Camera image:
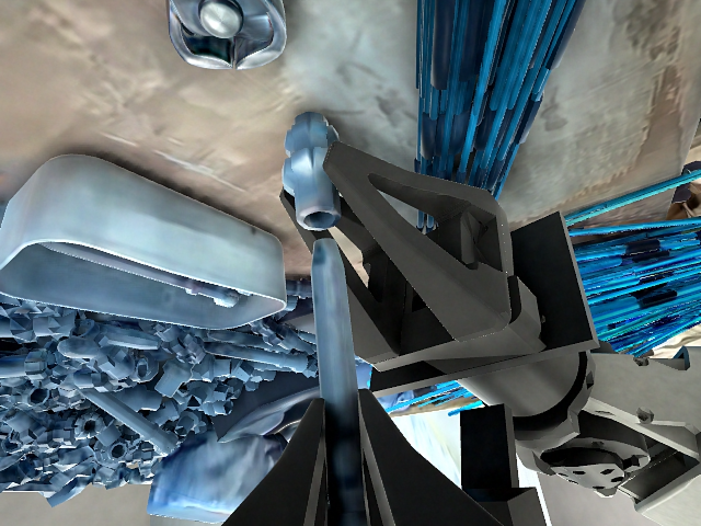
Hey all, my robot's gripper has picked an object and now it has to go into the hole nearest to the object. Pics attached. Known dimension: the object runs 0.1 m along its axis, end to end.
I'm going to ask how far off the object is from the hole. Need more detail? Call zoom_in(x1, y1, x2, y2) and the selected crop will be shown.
zoom_in(220, 170, 450, 400)
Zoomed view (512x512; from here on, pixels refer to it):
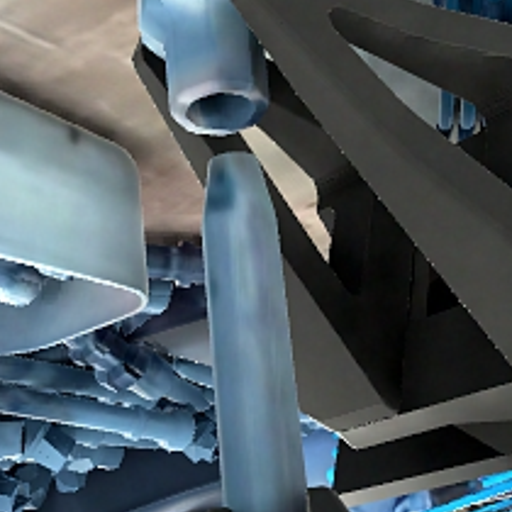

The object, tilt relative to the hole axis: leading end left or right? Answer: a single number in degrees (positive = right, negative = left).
0.5

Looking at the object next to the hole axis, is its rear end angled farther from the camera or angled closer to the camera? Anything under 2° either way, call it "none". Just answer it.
Farther

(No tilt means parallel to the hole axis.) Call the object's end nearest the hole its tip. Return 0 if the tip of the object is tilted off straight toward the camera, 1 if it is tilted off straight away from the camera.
0

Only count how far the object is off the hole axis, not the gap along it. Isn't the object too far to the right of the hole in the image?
Yes

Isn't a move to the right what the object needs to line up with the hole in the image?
No

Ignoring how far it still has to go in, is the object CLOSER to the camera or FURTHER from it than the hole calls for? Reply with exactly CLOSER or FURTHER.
CLOSER

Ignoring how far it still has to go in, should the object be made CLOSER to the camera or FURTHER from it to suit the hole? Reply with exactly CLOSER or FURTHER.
FURTHER
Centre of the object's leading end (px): (232, 160)
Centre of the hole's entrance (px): (220, 111)
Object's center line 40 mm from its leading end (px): (261, 455)
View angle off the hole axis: 58.8°
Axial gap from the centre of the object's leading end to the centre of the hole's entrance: 12 mm
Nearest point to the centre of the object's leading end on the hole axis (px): (228, 180)
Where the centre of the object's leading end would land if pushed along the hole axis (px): (225, 89)
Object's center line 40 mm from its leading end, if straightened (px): (264, 450)
